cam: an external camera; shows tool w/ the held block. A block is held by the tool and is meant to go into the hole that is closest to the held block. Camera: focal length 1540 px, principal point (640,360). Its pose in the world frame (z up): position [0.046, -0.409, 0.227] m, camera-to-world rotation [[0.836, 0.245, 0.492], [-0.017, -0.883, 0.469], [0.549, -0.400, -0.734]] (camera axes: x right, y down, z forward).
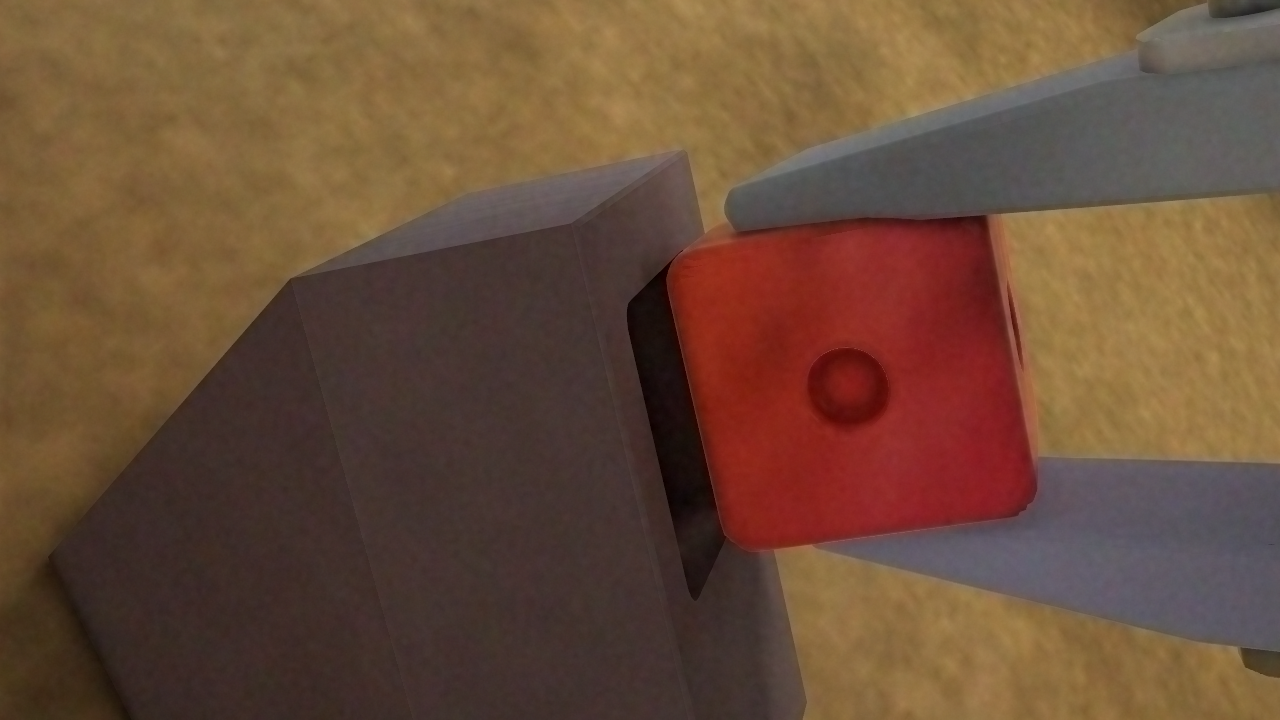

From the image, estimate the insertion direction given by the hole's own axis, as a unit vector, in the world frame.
[-0.62, 0.00, -0.78]
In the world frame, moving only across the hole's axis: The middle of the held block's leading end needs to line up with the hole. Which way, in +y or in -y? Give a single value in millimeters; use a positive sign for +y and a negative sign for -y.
-2.9
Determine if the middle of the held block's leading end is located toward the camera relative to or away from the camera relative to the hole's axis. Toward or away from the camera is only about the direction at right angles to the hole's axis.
toward
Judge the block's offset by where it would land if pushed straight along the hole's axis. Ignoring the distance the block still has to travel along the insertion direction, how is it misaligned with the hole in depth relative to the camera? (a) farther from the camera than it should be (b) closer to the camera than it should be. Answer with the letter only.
b
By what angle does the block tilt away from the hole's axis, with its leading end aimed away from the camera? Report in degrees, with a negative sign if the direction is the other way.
1.2
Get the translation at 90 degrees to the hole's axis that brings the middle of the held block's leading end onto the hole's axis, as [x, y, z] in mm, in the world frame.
[2.3, -2.9, -1.8]
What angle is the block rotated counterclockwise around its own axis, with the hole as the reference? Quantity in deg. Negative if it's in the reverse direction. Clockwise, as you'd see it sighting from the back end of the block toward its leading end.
-1.4
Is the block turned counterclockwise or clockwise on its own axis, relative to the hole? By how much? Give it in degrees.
clockwise, 1.4°
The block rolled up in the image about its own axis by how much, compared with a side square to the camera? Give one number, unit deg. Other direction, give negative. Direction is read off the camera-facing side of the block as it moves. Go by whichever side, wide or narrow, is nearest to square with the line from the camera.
-12.3
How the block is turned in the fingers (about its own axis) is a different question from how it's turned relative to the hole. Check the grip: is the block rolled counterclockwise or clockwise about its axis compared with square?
clockwise
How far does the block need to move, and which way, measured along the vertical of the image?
4.0 mm toward the bottom
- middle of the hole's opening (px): (689,415)
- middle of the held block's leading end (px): (720,375)
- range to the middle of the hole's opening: 18.2 cm
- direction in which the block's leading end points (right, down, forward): [-0.94, 0.16, 0.29]
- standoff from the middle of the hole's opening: 4.7 mm
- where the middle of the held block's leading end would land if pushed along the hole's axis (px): (681,382)
